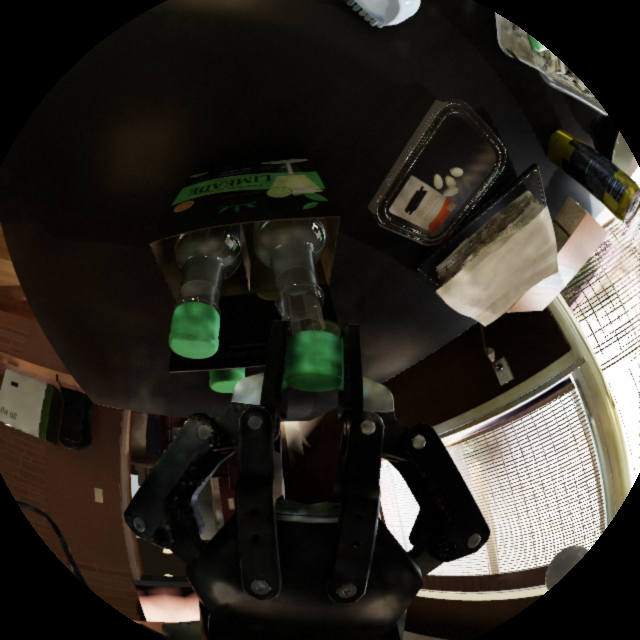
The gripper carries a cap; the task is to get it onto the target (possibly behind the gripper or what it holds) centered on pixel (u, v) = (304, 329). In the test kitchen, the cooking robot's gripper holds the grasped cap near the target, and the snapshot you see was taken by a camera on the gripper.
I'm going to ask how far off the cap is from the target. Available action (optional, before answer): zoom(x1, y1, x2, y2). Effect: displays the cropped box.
zoom(250, 290, 370, 410)
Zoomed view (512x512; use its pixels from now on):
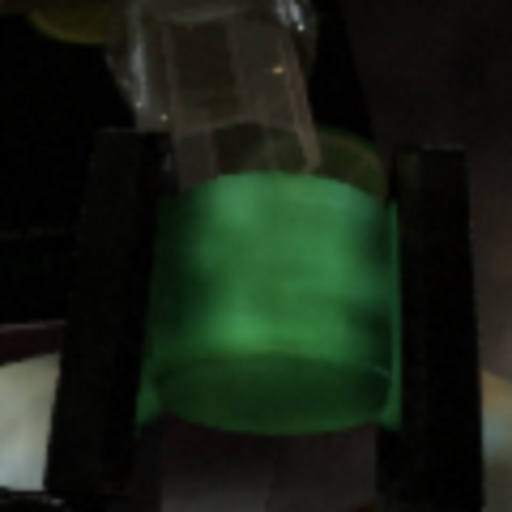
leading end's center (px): (277,232)
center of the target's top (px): (232,167)
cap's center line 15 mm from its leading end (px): (273,366)
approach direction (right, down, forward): [-0.18, -0.81, 0.55]
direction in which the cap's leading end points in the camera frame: [0.02, -0.83, 0.56]
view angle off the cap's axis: 62.0°
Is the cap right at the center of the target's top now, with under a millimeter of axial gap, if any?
no
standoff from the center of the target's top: 10 mm
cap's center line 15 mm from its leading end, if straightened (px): (303,364)
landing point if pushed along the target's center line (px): (262,155)
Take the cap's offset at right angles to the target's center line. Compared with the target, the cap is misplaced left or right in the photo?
Right
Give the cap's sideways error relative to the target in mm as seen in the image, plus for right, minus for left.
+3 mm
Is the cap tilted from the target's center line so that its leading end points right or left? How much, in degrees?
right, 11.7°
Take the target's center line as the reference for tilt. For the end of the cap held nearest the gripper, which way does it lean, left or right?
left
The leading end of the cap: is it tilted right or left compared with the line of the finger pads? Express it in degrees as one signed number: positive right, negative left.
-0.7
